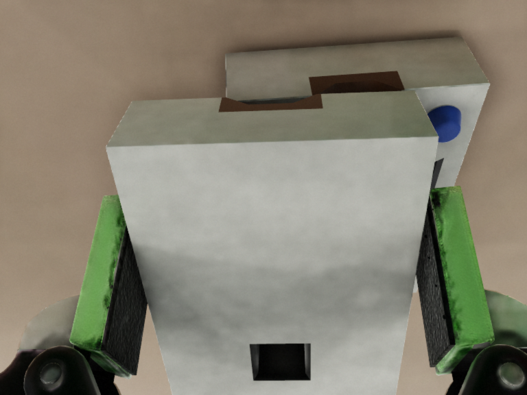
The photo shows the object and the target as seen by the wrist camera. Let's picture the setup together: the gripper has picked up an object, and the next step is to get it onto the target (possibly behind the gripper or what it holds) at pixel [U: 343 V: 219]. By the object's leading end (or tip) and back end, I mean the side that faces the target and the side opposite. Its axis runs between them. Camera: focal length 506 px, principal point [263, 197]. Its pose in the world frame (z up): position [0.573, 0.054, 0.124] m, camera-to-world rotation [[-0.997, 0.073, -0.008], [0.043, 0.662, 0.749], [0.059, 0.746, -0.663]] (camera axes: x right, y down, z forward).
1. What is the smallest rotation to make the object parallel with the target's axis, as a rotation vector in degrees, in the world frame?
[-13, -5, 0]

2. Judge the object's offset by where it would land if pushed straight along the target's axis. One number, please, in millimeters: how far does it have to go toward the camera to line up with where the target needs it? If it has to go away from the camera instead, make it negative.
-9.3 mm

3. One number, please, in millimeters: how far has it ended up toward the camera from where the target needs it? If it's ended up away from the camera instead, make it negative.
+9.3 mm

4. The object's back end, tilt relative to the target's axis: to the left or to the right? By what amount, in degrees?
3 degrees left

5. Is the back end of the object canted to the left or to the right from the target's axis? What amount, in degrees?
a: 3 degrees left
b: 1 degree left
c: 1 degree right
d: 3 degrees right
a

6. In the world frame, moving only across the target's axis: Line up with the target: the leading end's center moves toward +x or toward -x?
-x

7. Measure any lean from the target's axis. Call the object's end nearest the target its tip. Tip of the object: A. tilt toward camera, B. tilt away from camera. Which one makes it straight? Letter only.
A

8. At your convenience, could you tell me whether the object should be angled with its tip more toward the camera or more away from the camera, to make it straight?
Toward

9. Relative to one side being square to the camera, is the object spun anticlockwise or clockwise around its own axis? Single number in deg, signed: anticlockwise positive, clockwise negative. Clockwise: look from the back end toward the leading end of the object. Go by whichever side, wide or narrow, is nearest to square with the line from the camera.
3

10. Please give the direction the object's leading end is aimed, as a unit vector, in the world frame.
[-0.08, 0.23, -0.97]
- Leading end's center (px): [278, 255]
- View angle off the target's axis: 52 degrees
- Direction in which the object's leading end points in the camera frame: [0.03, -0.58, 0.81]
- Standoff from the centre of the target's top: 16.8 mm
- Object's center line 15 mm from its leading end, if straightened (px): [283, 301]
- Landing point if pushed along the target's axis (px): [274, 211]
